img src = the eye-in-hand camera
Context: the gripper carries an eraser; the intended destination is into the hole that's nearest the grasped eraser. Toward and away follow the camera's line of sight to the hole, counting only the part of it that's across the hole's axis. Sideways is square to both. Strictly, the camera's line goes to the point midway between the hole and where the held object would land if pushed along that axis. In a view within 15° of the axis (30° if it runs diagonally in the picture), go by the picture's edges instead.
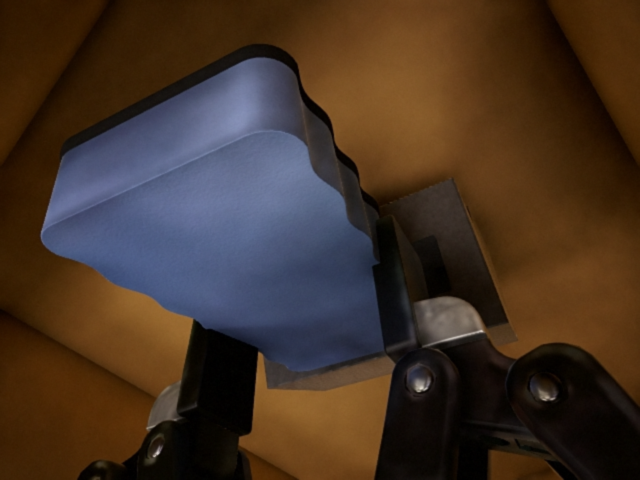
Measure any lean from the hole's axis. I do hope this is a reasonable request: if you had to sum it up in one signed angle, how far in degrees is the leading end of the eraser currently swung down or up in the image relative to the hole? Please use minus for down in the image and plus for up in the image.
-9°
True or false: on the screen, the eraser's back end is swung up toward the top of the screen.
True
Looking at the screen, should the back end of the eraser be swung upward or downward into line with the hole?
downward
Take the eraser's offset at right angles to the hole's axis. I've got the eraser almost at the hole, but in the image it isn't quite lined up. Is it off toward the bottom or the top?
bottom
